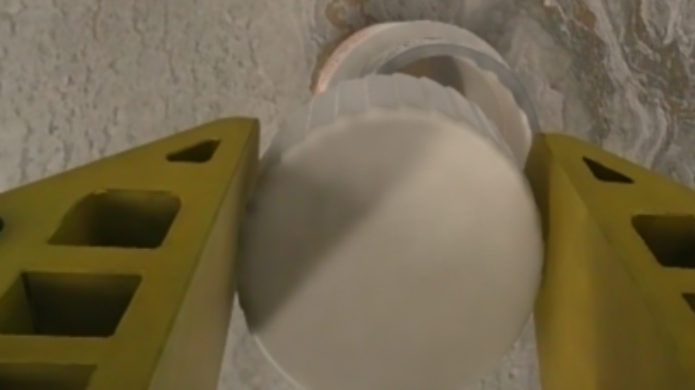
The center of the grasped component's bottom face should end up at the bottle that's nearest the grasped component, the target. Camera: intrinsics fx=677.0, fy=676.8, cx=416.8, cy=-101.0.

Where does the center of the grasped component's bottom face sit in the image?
(387, 208)
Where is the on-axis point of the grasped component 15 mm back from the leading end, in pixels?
(392, 260)
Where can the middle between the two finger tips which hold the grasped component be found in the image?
(394, 151)
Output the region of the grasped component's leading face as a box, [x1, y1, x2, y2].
[249, 72, 520, 343]
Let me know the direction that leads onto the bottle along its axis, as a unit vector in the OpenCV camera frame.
[-0.15, 0.18, 0.97]
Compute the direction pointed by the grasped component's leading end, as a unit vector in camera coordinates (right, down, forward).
[-0.09, -0.01, 1.00]
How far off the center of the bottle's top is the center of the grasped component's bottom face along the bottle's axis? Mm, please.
Unclear when looking along the axis: roughly 5 to 19 mm. A look from the side would settle it.
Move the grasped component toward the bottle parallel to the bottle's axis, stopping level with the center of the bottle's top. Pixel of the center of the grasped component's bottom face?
(380, 192)
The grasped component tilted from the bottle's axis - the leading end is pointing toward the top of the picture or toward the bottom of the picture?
Up
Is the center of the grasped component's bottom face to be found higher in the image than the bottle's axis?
No
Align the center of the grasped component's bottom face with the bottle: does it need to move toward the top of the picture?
Yes
